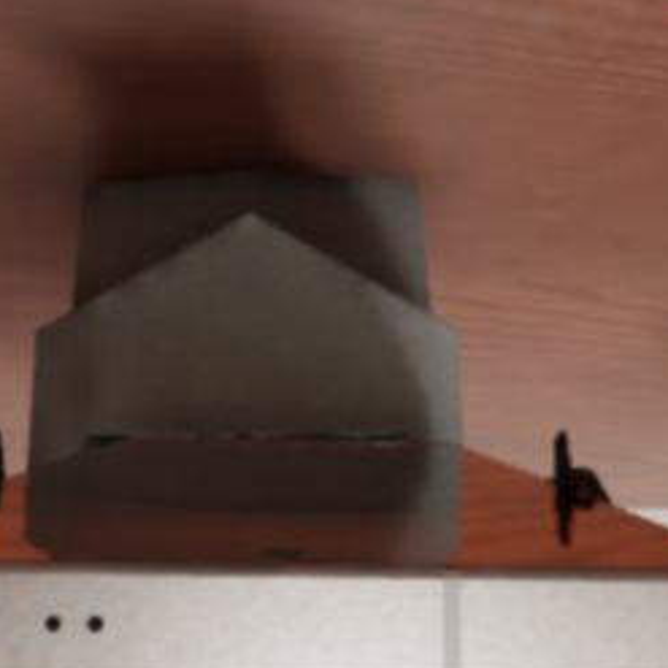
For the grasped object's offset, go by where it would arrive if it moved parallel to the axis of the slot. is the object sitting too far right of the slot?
yes

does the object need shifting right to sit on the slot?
no

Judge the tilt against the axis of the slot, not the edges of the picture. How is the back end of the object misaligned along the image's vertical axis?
Tilted down

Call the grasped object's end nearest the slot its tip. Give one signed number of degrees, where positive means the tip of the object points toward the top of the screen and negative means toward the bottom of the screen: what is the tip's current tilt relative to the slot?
5

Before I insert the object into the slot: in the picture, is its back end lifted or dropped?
Dropped
